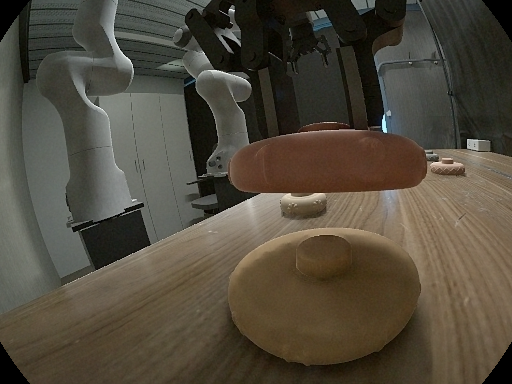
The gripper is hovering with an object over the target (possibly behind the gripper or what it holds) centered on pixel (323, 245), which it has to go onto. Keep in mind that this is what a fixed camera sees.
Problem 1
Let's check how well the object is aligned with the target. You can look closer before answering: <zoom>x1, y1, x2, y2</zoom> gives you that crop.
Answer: <zoom>140, 10, 430, 300</zoom>
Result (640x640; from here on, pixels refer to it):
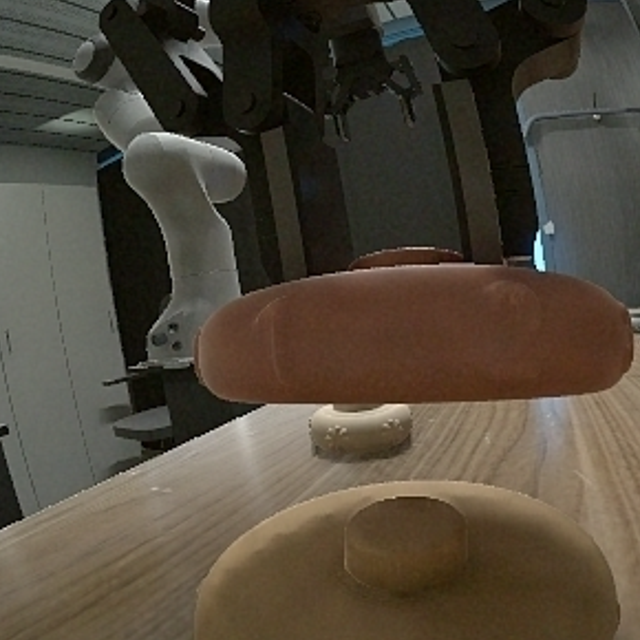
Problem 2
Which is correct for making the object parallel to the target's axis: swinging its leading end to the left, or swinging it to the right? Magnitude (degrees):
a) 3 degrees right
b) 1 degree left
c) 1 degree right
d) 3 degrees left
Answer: a
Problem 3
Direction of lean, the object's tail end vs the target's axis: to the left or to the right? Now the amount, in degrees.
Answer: 3 degrees right
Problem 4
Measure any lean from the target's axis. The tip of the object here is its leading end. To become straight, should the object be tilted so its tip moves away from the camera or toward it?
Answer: It should be tilted so its tip moves away from the camera.
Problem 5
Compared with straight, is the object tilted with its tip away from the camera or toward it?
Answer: It's tilted with its tip toward the camera.
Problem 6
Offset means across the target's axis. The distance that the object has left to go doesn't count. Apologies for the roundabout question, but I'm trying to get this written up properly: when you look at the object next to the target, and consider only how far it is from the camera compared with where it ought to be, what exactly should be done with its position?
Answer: Move it closer to the camera
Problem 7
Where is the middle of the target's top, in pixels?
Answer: (405, 520)
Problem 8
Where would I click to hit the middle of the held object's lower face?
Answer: (415, 391)
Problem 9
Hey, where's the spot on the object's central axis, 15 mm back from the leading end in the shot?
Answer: (412, 317)
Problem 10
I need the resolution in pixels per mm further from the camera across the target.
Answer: 2.3
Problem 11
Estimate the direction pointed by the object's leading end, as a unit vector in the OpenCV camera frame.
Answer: [0.04, 1.00, 0.05]
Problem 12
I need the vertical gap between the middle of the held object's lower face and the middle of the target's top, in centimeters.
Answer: 2.51
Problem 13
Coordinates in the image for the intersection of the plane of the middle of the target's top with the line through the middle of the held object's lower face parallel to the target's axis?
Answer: (421, 503)
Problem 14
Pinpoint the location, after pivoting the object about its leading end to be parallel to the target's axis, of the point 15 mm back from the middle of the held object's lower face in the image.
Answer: (408, 317)
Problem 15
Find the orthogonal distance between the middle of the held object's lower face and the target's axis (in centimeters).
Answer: 0.79
